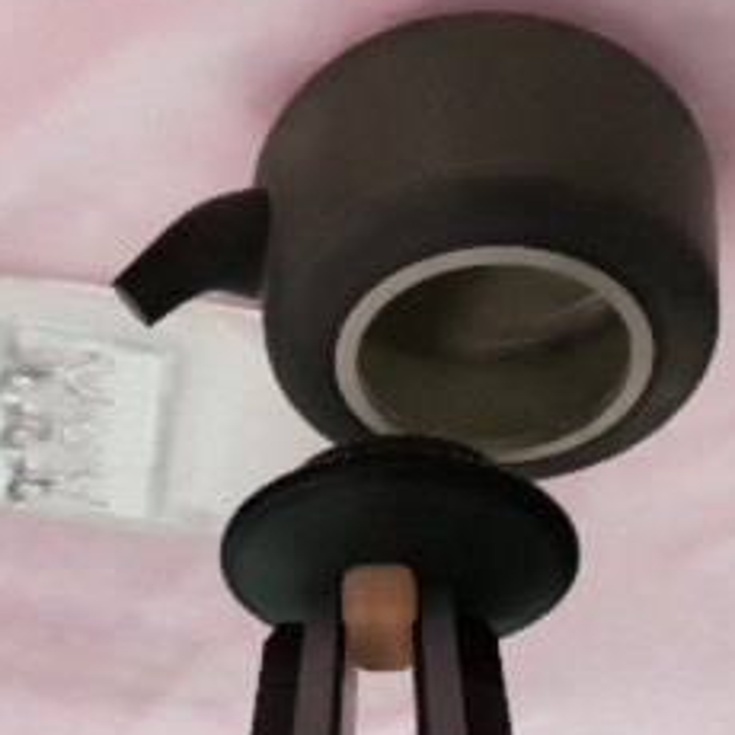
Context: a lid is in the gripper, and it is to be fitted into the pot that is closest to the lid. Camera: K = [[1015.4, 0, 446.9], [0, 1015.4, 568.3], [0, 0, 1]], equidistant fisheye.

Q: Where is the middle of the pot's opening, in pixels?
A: (495, 368)
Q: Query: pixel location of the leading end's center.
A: (399, 510)
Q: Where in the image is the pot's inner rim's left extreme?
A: (355, 372)
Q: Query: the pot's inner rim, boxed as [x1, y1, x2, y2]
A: [356, 264, 633, 453]
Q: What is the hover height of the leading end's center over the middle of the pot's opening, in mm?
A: 25.4 mm
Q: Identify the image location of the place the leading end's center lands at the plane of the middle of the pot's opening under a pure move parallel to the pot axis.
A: (400, 399)
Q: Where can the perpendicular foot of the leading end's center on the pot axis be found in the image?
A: (502, 480)
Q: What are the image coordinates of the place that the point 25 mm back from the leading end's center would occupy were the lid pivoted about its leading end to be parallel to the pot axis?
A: (399, 638)
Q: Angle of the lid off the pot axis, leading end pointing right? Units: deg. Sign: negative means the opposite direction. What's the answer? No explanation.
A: -1
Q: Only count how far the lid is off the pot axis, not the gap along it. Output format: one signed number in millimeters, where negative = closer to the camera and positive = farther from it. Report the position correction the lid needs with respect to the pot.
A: -7.9
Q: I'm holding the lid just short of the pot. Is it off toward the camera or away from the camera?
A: It's off away from the camera.
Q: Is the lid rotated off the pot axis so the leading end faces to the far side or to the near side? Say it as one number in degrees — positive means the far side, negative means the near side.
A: 1
